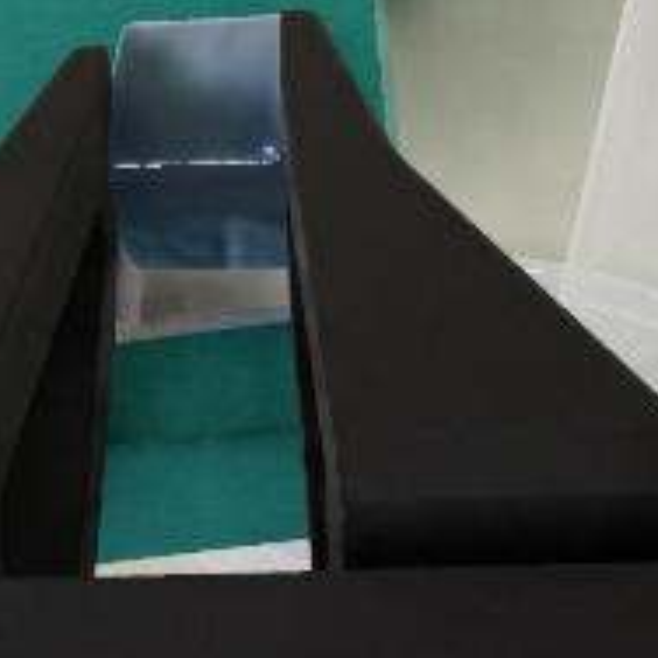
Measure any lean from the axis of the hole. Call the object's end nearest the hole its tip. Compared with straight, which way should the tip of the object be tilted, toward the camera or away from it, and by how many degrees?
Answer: Toward the camera, 5.0°

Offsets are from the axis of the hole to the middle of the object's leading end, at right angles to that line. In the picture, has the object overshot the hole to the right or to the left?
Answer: It has overshot to the right.

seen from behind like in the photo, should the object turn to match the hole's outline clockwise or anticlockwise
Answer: anticlockwise

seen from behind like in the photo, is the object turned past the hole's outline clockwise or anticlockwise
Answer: clockwise

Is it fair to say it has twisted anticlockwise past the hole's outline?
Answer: No

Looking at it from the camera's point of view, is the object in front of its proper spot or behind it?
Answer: front

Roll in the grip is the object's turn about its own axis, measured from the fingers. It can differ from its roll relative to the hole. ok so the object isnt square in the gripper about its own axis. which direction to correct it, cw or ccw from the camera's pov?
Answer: ccw

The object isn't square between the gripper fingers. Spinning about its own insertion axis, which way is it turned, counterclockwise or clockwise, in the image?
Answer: clockwise
